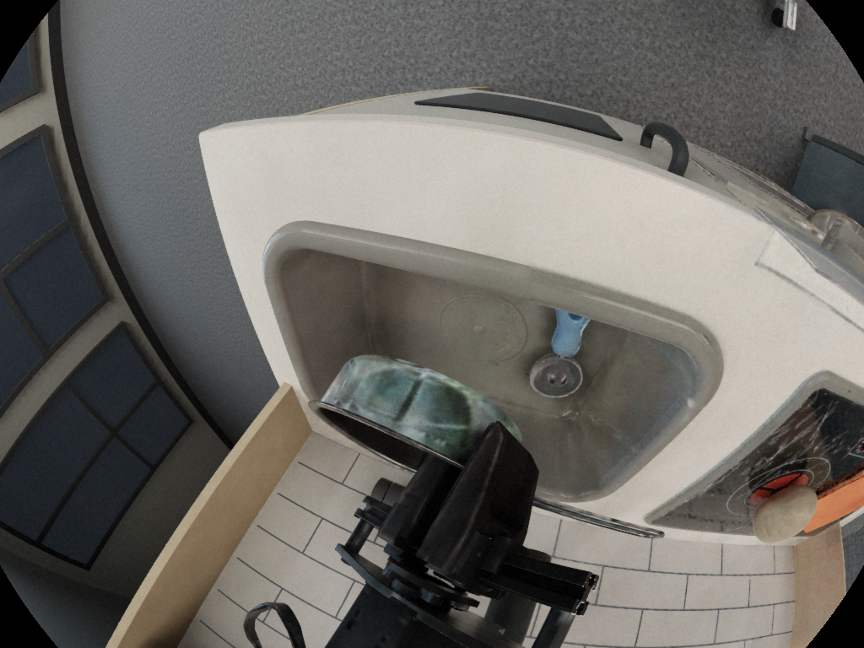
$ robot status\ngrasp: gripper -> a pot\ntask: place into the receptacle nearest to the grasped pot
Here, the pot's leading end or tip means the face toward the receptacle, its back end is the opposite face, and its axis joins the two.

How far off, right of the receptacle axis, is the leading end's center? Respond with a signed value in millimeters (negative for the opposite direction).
-11.0

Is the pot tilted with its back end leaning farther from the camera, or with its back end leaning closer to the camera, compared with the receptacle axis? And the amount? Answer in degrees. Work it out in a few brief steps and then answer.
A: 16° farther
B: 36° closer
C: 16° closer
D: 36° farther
Leading end at (433, 404)
20 mm back along its center line: (415, 442)
If it were straight, that would be at (417, 439)
The difference has a component of 5.2 px farther from the camera
At about 0.96 px/mm, that's 5.2 / 0.96 = 5.4 mm
Its back end leans asin(5.4 / 20) = 16° that way, so its leading end points closer to the camera
Answer: A

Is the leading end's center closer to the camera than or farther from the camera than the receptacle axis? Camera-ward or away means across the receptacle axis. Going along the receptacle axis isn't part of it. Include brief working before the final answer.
Leading end at (433, 404), receptacle at (456, 406)
Gap along the axis ≈ 19.7 mm
Pushed straight in, it lands at (447, 374)
Its miss has a component of 25.8 px closer to the camera
Scale that way ≈ 1.1 px/mm
Offset = 25.8 / 1.1 = 23.5 mm
Answer: Closer

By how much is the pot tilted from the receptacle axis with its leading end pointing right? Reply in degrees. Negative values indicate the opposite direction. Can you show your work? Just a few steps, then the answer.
Leading end at (433, 404)
20 mm back along its center line: (415, 442)
If it were straight, that would be at (417, 439)
The difference has a component of 0.8 px left
At about 2.26 px/mm, that's 0.8 / 2.26 = 0.4 mm
Its back end leans asin(0.4 / 20) = 1° that way, so its leading end points right
Answer: 1

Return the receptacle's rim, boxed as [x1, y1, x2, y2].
[261, 236, 726, 505]

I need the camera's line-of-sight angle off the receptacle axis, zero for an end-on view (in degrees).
56°

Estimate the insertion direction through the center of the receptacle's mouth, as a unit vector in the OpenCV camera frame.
[0.36, -0.62, 0.70]
